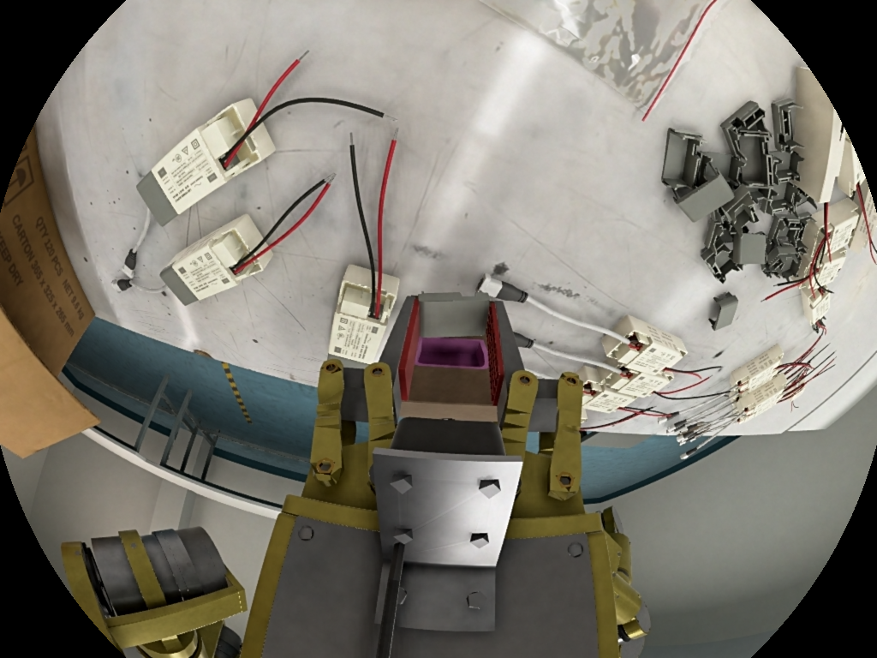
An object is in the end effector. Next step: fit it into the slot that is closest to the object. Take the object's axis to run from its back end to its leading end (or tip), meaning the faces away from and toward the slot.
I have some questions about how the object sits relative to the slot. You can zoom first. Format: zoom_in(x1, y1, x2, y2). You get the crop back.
zoom_in(400, 280, 530, 410)
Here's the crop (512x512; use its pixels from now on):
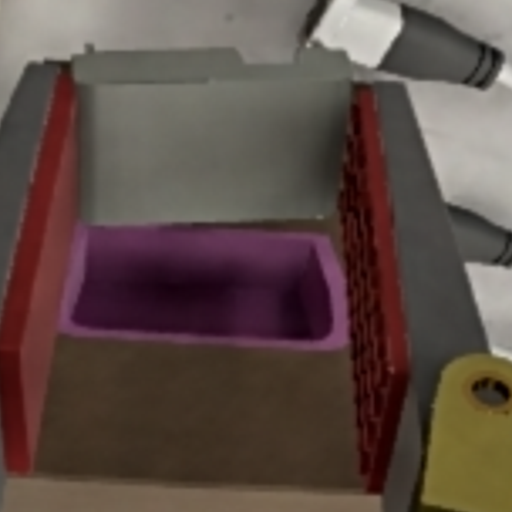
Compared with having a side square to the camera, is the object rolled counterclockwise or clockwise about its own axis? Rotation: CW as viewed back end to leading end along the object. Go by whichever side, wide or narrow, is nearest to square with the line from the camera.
Counterclockwise
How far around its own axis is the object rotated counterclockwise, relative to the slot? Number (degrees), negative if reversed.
5
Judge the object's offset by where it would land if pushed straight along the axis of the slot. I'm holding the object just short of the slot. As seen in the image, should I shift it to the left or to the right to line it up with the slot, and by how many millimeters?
To the right, 2.1 mm
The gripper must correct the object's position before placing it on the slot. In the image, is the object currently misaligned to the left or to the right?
To the left
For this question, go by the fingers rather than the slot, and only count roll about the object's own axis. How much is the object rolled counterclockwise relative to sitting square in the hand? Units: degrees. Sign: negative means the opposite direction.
8
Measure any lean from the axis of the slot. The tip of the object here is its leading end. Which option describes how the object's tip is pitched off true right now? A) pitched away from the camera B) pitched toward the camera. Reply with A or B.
B
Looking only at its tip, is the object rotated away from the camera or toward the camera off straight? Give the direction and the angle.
Toward the camera, 11°
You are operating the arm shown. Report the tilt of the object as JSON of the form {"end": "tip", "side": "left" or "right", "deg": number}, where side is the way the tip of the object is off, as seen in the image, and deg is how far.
{"end": "tip", "side": "right", "deg": 5}
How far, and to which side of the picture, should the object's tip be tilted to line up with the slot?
5° to the left
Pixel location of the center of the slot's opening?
(201, 282)
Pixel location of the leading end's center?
(203, 189)
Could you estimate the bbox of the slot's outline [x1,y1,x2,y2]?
[66, 227, 332, 341]
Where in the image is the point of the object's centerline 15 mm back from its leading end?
(207, 107)
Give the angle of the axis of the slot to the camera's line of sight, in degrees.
38°
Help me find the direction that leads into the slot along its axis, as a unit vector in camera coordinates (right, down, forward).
[-0.07, 0.67, 0.74]
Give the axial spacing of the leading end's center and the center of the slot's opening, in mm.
23.1 mm
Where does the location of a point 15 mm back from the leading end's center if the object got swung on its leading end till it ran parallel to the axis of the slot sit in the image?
(214, 120)
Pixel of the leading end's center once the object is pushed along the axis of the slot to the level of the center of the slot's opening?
(189, 280)
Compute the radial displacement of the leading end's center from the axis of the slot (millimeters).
2.1 mm
